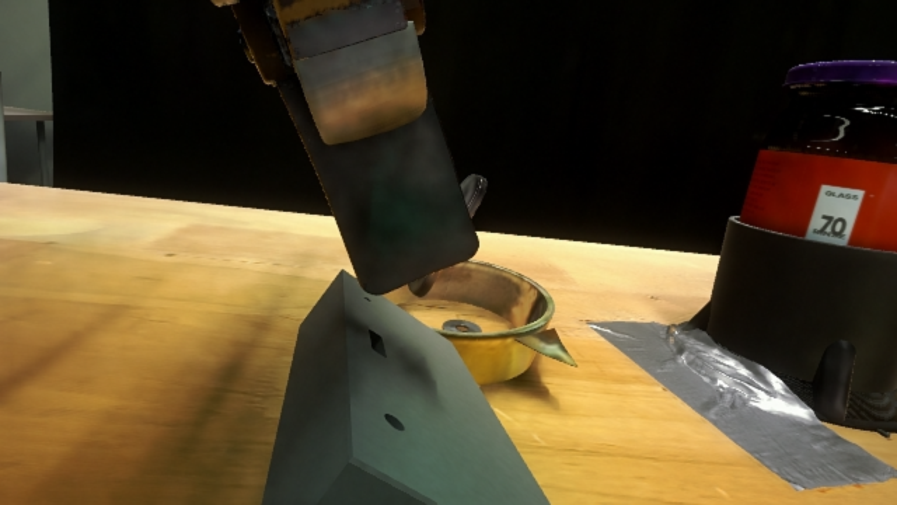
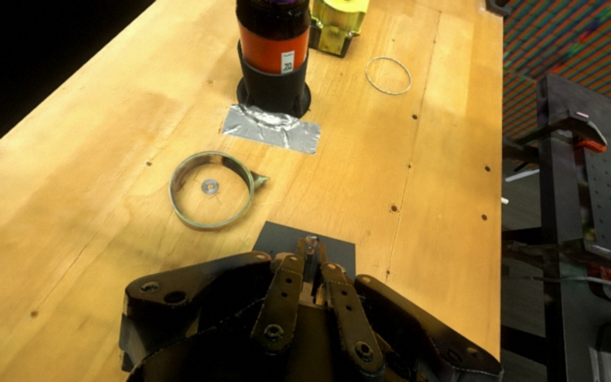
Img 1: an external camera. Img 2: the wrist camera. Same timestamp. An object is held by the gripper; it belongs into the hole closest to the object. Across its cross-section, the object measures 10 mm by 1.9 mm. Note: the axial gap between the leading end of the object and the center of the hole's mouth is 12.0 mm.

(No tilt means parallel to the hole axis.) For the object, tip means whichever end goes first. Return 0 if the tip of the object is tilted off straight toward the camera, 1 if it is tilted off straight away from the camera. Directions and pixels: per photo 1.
1
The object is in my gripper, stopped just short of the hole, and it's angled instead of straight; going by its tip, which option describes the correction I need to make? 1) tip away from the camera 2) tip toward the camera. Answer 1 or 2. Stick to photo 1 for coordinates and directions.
2
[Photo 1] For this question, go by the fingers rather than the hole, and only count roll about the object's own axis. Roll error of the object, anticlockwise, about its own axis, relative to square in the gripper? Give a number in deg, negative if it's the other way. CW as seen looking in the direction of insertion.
3
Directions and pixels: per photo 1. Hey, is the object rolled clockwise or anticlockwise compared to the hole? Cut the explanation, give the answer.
Anticlockwise
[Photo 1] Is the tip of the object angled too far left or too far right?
Too far right
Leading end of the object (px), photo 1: [413, 293]
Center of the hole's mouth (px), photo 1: [377, 342]
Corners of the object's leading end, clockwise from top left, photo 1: [404, 284], [412, 288], [422, 302], [414, 298]
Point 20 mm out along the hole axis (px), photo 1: [438, 260]
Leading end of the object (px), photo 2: [308, 253]
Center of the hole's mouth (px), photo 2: [305, 260]
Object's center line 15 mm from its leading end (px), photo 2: [311, 244]
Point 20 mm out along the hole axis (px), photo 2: [309, 247]
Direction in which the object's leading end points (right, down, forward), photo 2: [-0.15, 0.68, 0.72]
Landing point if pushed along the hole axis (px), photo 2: [305, 261]
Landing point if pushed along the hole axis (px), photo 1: [376, 342]
